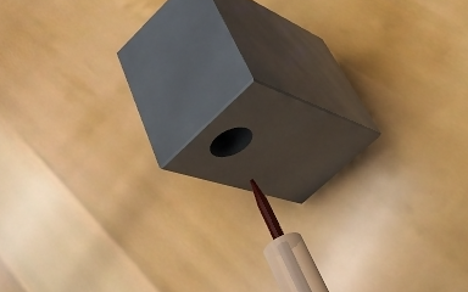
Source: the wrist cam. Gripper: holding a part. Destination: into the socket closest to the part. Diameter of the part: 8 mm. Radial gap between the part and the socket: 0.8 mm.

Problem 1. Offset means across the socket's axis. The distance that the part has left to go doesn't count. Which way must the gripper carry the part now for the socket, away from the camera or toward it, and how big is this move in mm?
Toward the camera, 1.5 mm.

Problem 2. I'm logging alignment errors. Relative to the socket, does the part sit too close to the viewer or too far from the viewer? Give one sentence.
It sits too far from the viewer.
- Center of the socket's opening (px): (231, 142)
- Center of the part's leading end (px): (251, 180)
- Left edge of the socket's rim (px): (210, 152)
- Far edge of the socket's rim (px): (236, 153)
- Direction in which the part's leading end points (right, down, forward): [-0.43, -0.69, 0.58]
